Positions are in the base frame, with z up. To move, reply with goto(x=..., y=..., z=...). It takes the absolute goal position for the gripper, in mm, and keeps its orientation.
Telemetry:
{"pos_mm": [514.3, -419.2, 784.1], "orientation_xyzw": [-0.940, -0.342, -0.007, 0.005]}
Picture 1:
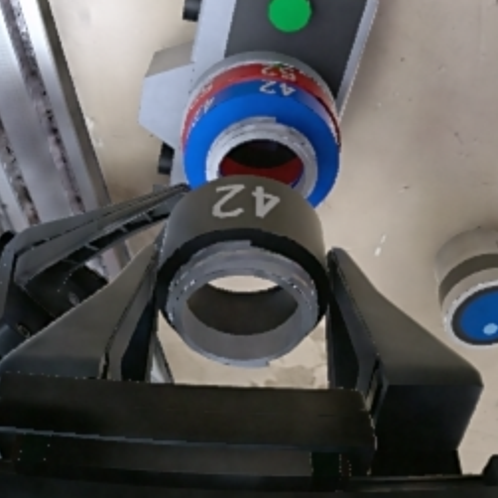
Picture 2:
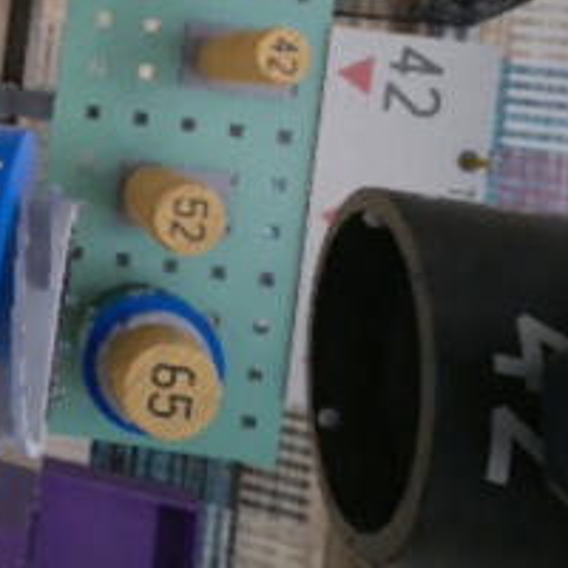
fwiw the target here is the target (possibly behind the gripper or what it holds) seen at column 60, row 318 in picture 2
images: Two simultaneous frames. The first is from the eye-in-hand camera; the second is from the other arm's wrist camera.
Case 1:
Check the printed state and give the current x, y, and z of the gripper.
[514.3, -419.2, 784.1]
